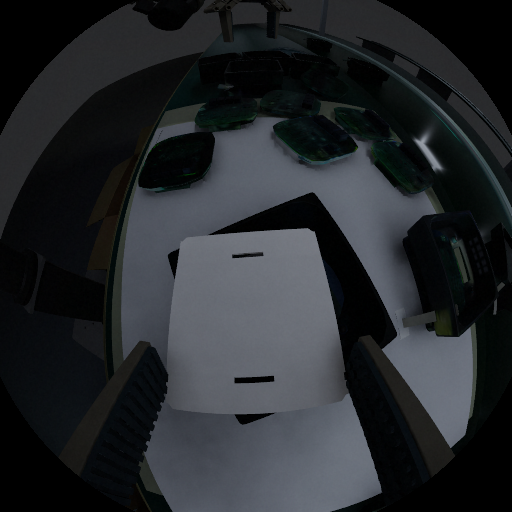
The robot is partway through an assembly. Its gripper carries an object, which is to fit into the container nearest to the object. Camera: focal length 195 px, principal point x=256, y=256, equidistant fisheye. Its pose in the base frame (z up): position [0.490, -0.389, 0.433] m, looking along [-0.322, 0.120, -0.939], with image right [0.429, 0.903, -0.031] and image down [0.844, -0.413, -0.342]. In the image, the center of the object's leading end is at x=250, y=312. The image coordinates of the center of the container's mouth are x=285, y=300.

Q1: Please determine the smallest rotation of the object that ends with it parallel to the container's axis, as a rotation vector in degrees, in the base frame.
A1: [5, 12, 0]
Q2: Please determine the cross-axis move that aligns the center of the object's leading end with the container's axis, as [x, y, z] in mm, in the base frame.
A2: [1.2, 15.9, 0.0]
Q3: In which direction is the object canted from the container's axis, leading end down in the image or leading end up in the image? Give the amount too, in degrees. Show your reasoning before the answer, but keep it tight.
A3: Leading end at x=250, y=312
10 mm back along its center line: x=248, y=304
If it were straight, that would be at x=248, y=310
The difference has a component of 6.7 px up in the image
At about 2.91 px/mm, that's 6.7 / 2.91 = 2.3 mm
Its top leans asin(2.3 / 10) = 13° that way, so its leading end points down in the image
=> Down, 13°
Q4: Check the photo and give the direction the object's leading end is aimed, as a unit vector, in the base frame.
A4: [0.21, -0.09, -0.97]
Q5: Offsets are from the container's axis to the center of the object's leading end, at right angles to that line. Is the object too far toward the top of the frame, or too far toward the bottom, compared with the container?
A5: Too far toward the bottom
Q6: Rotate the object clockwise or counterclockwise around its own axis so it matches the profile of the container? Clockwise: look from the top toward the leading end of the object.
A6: Counterclockwise
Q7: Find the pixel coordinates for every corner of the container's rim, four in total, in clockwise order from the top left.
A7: x=170, y=256, x=312, y=194, x=394, y=334, x=242, y=421
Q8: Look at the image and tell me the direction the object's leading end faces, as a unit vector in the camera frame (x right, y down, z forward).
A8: [0.04, 0.55, 0.84]
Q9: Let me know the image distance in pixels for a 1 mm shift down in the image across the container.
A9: 2.2
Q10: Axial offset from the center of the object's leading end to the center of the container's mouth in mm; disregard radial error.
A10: Hard to tell from nearly end-on: about 8 to 19 mm. A look from the side would settle it.
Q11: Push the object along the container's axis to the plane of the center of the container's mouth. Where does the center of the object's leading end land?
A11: x=251, y=313
